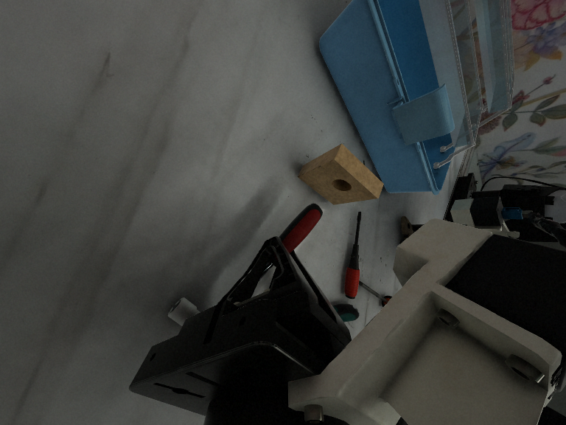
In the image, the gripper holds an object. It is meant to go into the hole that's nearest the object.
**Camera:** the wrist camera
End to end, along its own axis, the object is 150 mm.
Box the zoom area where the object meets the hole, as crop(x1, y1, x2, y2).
crop(240, 130, 370, 260)
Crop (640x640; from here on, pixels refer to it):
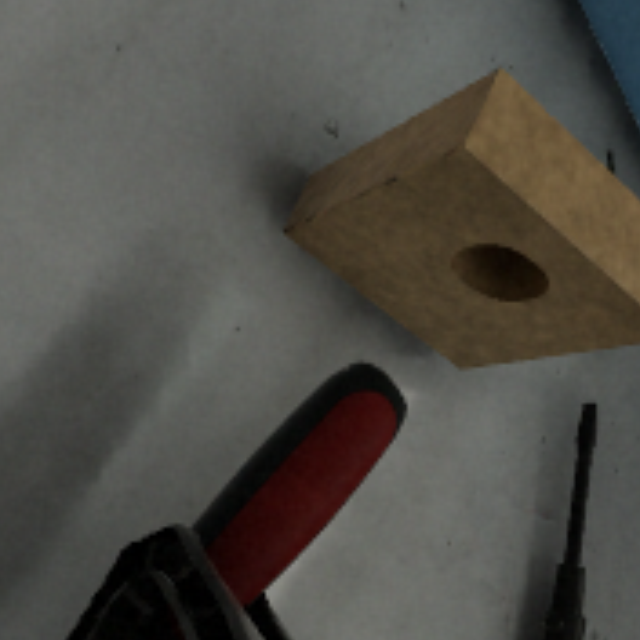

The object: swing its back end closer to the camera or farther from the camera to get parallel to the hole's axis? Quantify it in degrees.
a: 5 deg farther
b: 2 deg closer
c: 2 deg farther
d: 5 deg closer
c

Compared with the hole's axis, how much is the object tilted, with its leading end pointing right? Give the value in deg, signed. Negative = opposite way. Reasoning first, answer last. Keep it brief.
Leading end at (385,380)
50 mm back along its center line: (211,569)
If it were straight, that would be at (277,615)
The difference has a component of 78.8 px left
At about 5.55 px/mm, that's 78.8 / 5.55 = 14.2 mm
Its back end leans asin(14.2 / 50) = 16° that way, so its leading end points right
Answer: 16

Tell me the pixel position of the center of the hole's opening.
(498,274)

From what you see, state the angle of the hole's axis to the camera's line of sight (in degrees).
59

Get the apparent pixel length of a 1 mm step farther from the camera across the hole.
2.6

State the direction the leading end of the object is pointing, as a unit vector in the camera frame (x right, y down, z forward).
[0.68, -0.69, 0.24]

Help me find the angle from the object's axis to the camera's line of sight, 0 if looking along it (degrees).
67

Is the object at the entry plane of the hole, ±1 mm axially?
no

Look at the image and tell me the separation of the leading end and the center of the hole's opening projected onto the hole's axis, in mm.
33.6

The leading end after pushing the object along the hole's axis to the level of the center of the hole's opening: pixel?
(448,242)
